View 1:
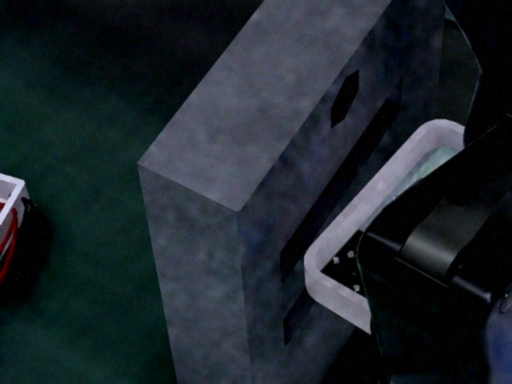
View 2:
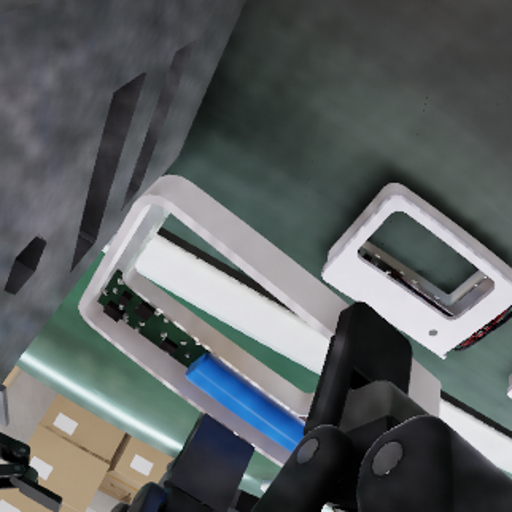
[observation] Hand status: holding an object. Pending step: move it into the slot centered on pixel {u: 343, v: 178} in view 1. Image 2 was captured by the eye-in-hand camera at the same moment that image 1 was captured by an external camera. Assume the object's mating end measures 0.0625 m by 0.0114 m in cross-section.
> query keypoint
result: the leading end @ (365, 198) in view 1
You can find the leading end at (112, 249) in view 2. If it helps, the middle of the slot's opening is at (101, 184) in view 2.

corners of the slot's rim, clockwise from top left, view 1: (403, 74), (400, 111), (281, 286), (279, 252)
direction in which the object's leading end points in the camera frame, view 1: [-0.78, -0.46, 0.43]
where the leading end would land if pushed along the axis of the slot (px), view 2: (76, 228)
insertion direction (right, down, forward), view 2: [-0.87, -0.49, 0.04]
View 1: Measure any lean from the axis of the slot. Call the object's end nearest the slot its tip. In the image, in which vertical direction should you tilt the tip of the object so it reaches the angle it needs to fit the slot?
Down
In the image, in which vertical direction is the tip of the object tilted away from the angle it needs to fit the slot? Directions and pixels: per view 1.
Up
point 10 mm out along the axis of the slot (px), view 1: (375, 192)
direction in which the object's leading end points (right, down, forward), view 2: [-0.80, -0.60, 0.00]
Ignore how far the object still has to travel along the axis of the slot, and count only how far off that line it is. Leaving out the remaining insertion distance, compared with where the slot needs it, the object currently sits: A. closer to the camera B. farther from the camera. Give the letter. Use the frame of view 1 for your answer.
A
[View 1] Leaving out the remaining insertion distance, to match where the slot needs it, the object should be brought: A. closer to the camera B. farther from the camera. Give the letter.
B
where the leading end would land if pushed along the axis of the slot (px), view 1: (326, 180)
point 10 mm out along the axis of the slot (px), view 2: (132, 201)
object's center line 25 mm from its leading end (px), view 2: (184, 303)
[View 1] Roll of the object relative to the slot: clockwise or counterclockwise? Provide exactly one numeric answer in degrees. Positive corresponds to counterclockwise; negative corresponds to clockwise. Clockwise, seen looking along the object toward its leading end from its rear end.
-2
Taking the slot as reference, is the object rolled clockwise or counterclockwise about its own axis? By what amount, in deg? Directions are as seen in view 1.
2° clockwise
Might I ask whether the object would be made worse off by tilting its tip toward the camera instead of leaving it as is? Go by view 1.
No
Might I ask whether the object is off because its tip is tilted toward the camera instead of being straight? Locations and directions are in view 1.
No
